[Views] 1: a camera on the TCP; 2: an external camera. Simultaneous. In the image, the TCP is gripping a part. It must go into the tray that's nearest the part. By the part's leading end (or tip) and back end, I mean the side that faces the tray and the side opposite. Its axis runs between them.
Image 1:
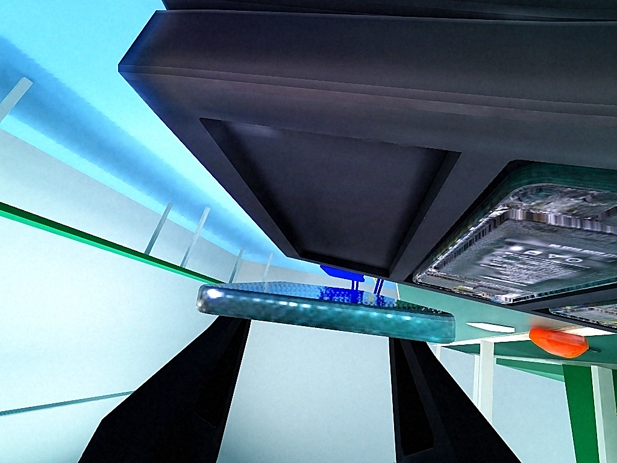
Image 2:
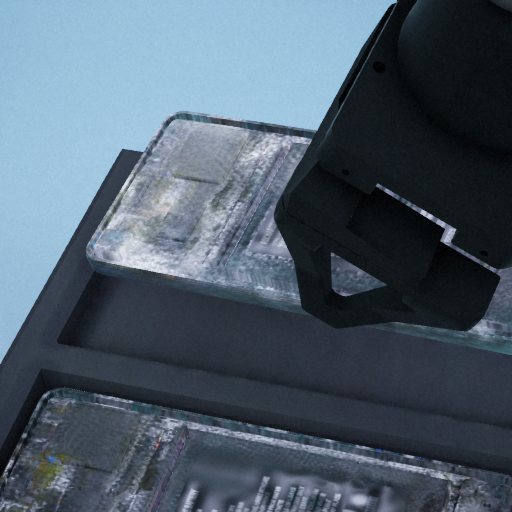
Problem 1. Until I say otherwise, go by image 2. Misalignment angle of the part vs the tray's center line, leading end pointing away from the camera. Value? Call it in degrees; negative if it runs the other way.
4
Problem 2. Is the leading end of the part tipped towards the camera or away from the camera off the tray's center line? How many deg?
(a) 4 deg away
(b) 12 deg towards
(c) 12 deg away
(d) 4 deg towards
a
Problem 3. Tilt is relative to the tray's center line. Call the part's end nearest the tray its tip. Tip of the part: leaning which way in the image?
Right
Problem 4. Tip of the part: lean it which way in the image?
Left
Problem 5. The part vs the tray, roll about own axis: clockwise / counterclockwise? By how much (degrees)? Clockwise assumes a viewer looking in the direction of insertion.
9 deg clockwise
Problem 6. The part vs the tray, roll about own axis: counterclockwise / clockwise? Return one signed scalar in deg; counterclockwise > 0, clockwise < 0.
-9
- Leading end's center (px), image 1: [322, 289]
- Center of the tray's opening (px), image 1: [336, 232]
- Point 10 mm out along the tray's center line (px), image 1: [332, 247]
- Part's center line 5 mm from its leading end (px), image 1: [321, 297]
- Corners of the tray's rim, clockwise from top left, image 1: [198, 117], [469, 140], [389, 277], [300, 257]
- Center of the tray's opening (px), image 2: [338, 304]
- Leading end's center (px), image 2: [338, 230]
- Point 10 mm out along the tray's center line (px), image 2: [338, 284]
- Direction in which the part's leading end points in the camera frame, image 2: [0.24, 0.65, 0.72]
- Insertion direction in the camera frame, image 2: [0.04, 0.71, 0.70]
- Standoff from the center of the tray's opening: 36.2 mm
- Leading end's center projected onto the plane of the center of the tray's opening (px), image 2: [339, 304]
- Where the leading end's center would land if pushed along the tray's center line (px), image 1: [336, 232]
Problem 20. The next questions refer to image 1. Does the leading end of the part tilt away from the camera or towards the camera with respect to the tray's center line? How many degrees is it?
9 deg towards
